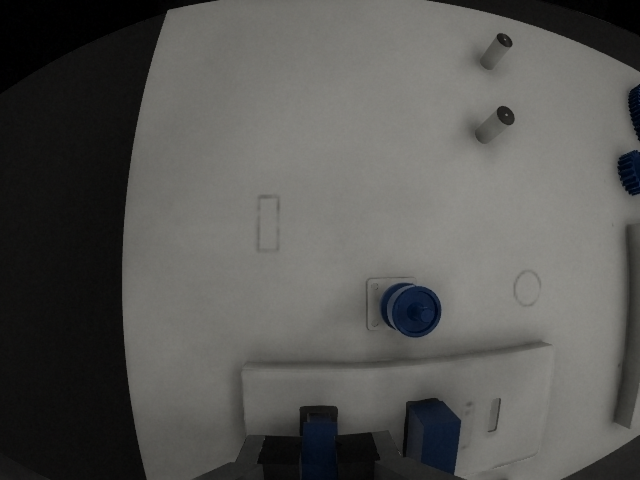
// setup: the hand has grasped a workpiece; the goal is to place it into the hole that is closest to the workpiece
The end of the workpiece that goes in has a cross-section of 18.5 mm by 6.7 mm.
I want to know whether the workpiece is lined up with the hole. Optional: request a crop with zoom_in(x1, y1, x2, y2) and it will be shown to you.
zoom_in(240, 350, 370, 480)
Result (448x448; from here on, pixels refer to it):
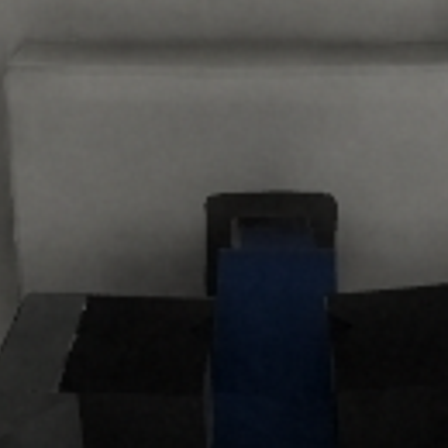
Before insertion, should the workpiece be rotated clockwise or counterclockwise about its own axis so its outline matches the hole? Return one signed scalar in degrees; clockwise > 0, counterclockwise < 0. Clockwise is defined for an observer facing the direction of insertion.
-1.3
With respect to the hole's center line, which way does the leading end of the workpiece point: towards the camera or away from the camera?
away
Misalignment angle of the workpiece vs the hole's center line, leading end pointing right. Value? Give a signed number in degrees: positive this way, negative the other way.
+0.3
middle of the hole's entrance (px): (271, 301)
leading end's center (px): (275, 313)
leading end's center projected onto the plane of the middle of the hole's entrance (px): (275, 298)
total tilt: 5.8°
